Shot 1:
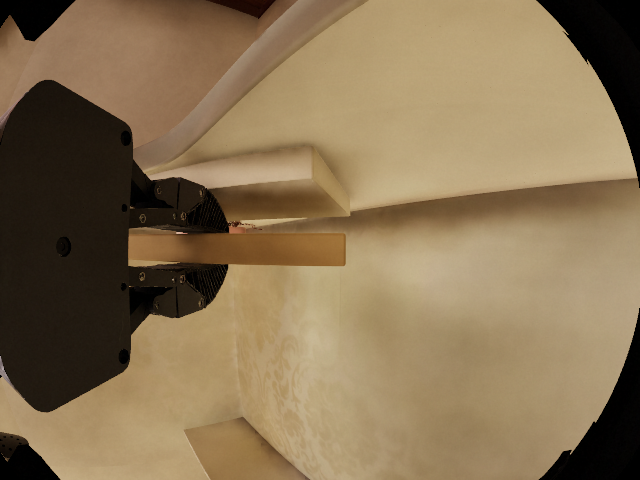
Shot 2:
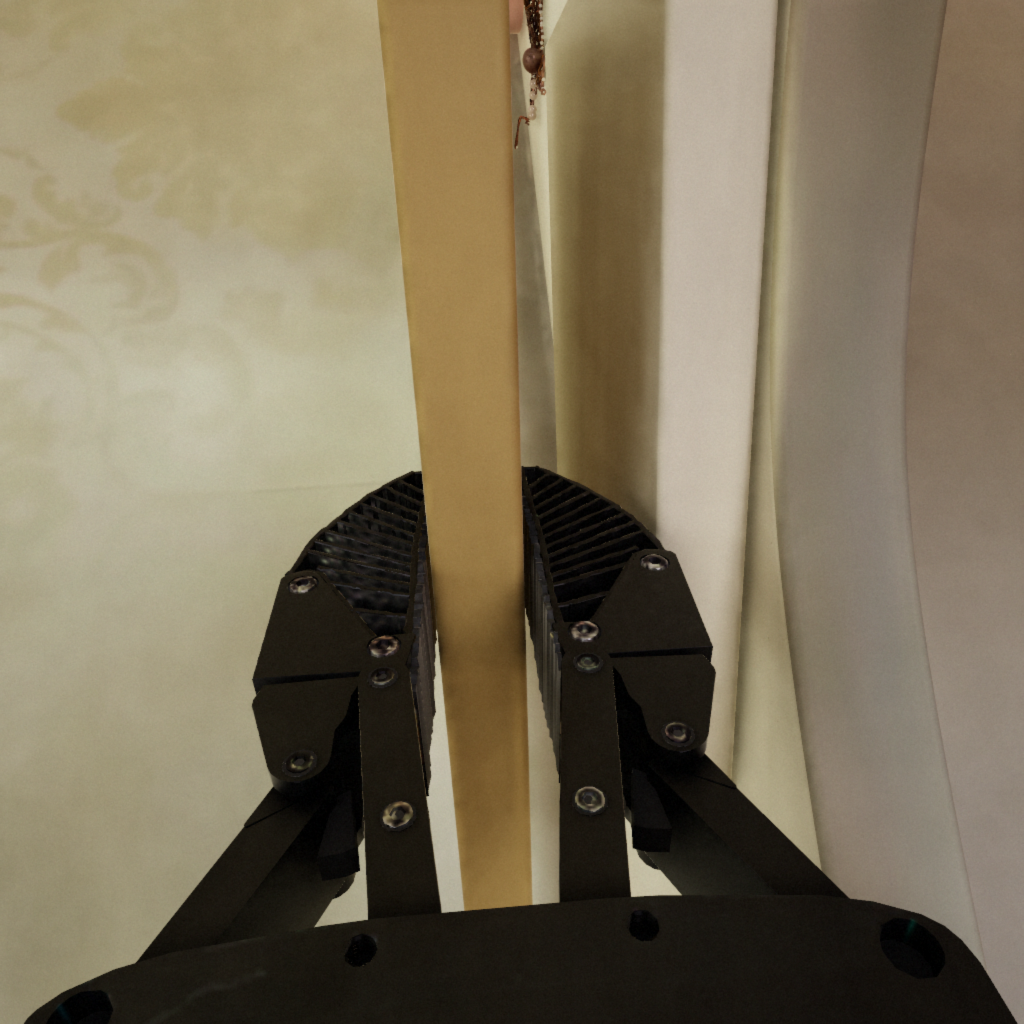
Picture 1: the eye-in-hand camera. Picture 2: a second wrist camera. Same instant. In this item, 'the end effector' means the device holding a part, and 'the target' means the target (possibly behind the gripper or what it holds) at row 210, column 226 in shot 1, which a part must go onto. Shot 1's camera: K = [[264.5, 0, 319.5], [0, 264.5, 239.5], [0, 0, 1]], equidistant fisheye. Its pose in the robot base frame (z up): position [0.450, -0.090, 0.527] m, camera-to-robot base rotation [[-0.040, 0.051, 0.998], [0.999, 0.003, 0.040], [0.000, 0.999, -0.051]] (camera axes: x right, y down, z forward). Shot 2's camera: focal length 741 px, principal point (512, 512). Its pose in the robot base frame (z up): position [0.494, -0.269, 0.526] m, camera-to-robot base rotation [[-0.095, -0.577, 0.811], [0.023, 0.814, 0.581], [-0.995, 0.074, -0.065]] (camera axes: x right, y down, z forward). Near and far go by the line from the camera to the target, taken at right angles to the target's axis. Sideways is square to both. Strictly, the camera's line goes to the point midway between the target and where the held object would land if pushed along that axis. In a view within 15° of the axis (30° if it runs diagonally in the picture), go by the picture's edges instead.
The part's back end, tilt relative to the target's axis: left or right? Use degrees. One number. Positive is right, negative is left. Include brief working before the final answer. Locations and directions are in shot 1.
Leading end at (227, 238)
10 mm back along its center line: (227, 249)
If it were straight, that would be at (227, 249)
The difference has a component of 0.0 px right
At about 1.11 px/mm, that's 0.0 / 1.11 = 0.0 mm
Its back end leans asin(0.0 / 10) = 0° that way
Answer: 0
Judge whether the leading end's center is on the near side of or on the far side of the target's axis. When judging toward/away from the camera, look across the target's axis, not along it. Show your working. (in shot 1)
Shot 1: leading end at (227, 238), target at (226, 210)
Shot 2: leading end at (501, 439), target at (588, 388)
Let g be the gap along the axis, d the offset away from shot 1's camera, and s the offset to the right in shot 1
s ≈ 2.0 mm
In shot 1 it looks 24.7 mm out along the axis: 0.99 g + 0.16 d = 24.7
In shot 2 it looks 12.8 mm across the axis (down is positive): -0.7 d + 0.71 s = 12.8
Solving: g = 27.6 mm, d = -16.3 mm
Answer: near side
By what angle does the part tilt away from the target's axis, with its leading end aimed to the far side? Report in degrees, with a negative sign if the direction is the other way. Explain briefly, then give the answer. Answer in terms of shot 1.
If it were straight, the part would be seen about 87° from end-on
It's seen about 88° from end-on
Its back end leans 88 - 87 = 1° to the far side, so its leading end points to the near side
Answer: -1
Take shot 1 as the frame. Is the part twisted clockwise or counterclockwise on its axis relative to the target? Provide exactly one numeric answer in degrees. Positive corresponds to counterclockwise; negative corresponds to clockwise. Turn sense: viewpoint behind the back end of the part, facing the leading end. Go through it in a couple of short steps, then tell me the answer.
Across its leading end, its midline runs from (143, 238) to (344, 238)
Matched to the target, that would run from (154, 238) to (343, 237)
So it's rolled about 9° clockwise
Answer: -9
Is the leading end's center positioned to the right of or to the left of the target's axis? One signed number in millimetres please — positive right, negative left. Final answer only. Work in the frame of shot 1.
2.0
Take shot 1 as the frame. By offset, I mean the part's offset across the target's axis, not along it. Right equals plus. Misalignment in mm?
2.0 mm
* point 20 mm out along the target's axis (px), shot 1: (225, 231)
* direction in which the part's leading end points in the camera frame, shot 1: [0.00, -1.00, 0.03]
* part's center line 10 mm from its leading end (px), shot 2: (466, 441)
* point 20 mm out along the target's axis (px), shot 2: (522, 392)
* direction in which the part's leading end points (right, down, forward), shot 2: [1.00, -0.06, 0.05]
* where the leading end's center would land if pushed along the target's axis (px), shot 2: (596, 432)
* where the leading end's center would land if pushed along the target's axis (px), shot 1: (228, 207)
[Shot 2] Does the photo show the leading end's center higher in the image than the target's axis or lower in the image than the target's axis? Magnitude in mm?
lower, 13.0 mm
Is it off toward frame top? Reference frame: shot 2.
No
